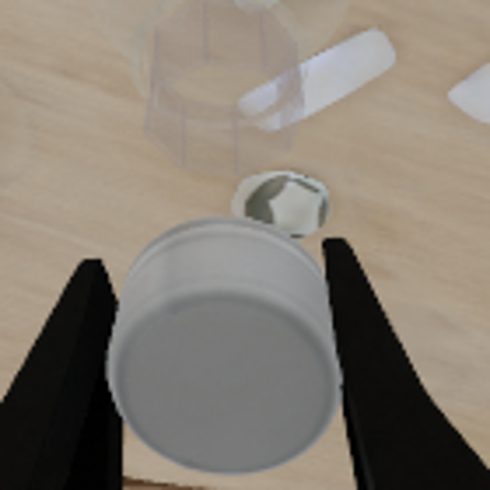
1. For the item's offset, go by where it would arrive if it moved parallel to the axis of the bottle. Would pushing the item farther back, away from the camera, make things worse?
Yes

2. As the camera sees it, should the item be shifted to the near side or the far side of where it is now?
the near side

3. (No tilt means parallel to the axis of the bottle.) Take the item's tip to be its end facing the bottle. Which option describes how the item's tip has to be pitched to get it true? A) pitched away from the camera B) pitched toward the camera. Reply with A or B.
B
